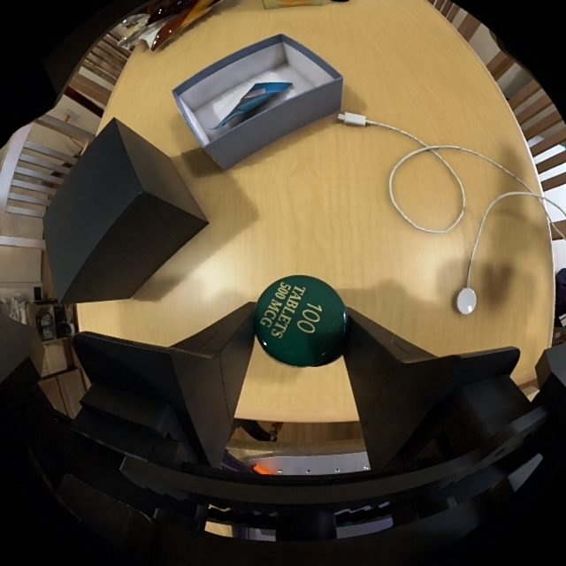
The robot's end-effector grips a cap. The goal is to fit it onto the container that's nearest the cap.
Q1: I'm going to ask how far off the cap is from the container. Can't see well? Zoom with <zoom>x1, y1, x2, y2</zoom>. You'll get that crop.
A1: <zoom>200, 270, 370, 440</zoom>
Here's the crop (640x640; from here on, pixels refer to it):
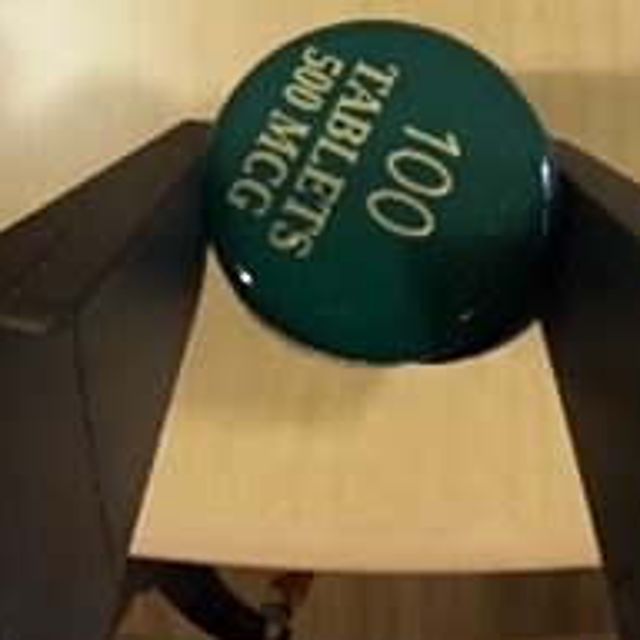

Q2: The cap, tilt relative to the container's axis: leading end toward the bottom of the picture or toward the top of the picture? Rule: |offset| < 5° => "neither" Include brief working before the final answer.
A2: Leading end at (370, 215)
10 mm back along its center line: (377, 195)
If it were straight, that would be at (361, 231)
The difference has a component of 34.6 px toward the top of the picture
At about 8.38 px/mm, that's 34.6 / 8.38 = 4.1 mm
Its rear end leans asin(4.1 / 10) = 24° that way, so its leading end points toward the bottom of the picture
Final answer: down

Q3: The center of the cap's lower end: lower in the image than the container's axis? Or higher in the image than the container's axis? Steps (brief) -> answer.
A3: Leading end at (370, 215), container at (427, 263)
Gap along the axis ≈ 11.7 mm
Pushed straight on, it lands at (378, 199)
Its miss has a component of 62.9 px toward the top of the picture
Scale that way ≈ 6.89 px/mm
Offset = 62.9 / 6.89 = 9.1 mm
Final answer: higher

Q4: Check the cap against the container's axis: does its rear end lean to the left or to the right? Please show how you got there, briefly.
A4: Leading end at (370, 215)
10 mm back along its center line: (377, 195)
If it were straight, that would be at (361, 231)
The difference has a component of 14.4 px to the right
At about 8.59 px/mm, that's 14.4 / 8.59 = 1.7 mm
Its rear end leans asin(1.7 / 10) = 10° that way, so its leading end points to the left
Final answer: right
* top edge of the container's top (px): (429, 154)
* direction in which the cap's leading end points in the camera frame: [-0.02, 0.41, 0.91]
